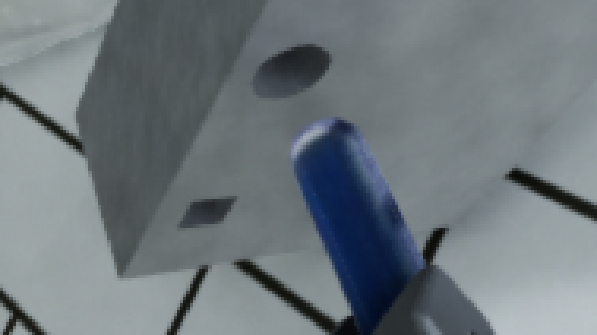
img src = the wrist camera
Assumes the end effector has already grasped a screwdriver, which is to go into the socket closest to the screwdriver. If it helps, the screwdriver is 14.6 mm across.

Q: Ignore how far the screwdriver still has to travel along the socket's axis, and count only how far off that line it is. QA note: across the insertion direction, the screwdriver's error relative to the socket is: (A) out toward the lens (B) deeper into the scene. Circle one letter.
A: B

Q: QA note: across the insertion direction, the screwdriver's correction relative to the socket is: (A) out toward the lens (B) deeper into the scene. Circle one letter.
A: A

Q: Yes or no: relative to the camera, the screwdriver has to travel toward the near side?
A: Yes
